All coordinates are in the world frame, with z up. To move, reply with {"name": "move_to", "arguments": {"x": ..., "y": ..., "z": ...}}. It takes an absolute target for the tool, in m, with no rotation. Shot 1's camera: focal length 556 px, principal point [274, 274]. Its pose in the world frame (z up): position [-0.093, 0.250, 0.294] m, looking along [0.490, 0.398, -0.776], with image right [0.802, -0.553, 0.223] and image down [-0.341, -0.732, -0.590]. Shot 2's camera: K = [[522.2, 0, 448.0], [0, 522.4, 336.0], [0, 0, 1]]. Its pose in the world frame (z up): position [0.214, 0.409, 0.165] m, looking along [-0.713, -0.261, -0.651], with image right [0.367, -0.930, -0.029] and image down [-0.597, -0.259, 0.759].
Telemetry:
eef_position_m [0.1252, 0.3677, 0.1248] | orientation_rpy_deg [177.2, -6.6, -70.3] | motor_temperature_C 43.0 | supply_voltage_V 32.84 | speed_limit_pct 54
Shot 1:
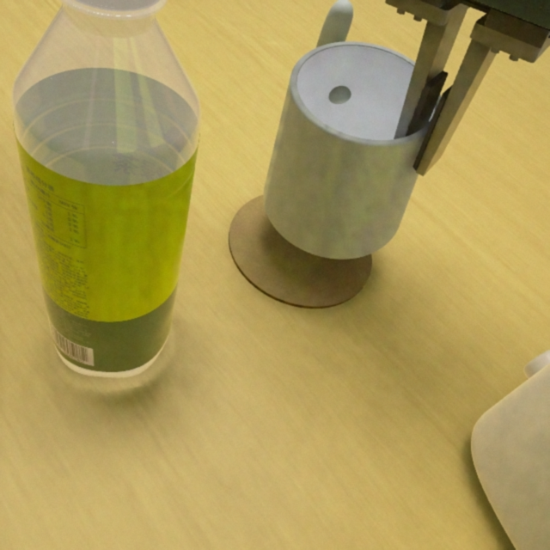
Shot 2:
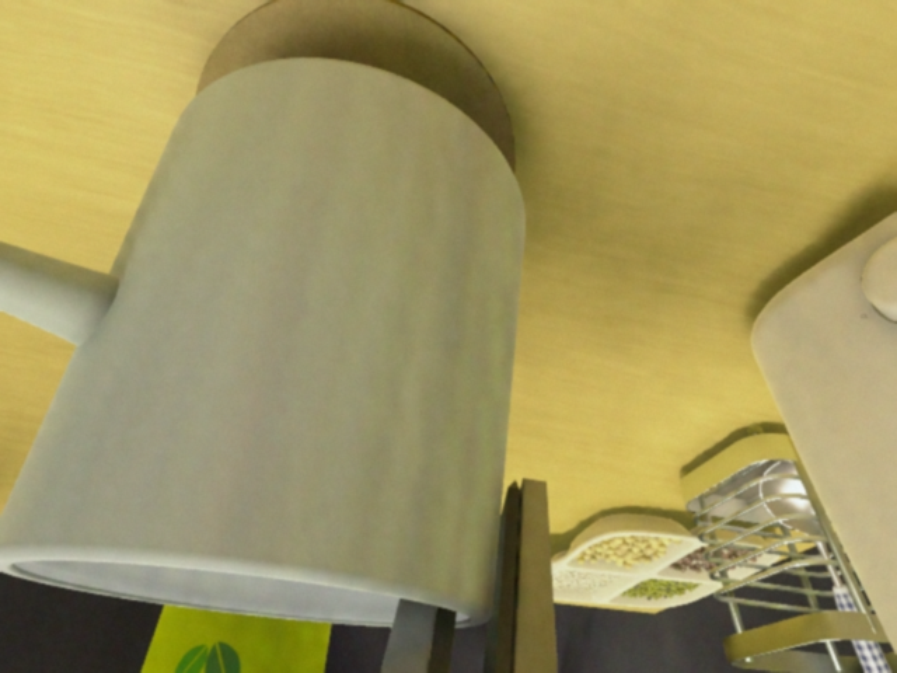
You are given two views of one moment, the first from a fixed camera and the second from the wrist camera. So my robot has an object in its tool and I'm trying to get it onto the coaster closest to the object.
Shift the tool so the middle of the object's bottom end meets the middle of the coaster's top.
{"name": "move_to", "arguments": {"x": 0.1146, "y": 0.3693, "z": 0.0861}}
